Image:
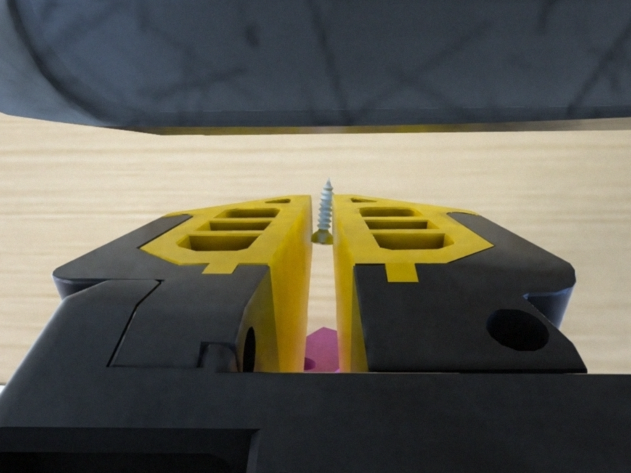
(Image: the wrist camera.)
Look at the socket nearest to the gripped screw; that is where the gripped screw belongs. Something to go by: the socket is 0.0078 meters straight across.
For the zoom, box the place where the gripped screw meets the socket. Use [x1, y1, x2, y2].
[190, 140, 490, 440]
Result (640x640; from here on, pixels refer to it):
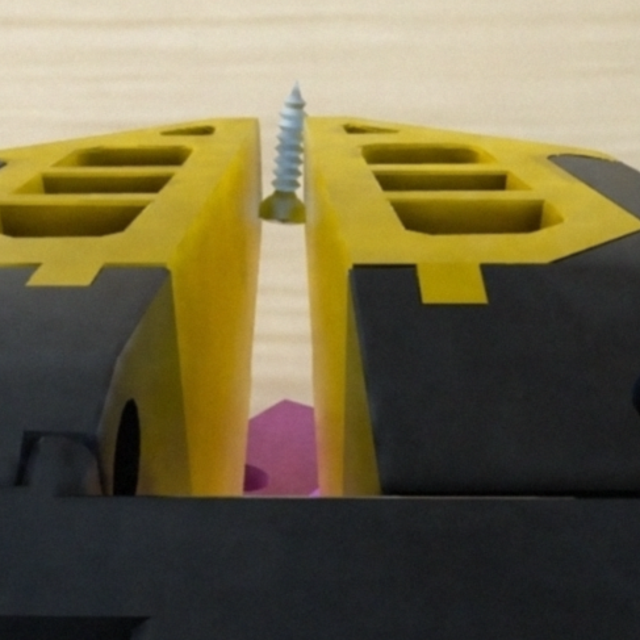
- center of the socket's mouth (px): (236,476)
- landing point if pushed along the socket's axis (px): (251,461)
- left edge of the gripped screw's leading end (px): (250,218)
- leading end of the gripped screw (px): (281,221)

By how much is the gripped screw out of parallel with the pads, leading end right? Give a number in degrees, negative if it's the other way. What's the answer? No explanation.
-7
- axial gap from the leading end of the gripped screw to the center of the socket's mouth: 29.5 mm
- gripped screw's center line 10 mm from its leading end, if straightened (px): (292,136)
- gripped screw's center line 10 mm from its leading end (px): (291,136)
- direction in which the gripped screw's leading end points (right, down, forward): [-0.11, 0.98, 0.17]
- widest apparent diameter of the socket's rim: 67 px
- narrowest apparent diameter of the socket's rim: 28 px

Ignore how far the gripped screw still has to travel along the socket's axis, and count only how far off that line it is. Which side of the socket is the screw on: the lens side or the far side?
the far side

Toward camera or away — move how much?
4.9 mm toward the camera.
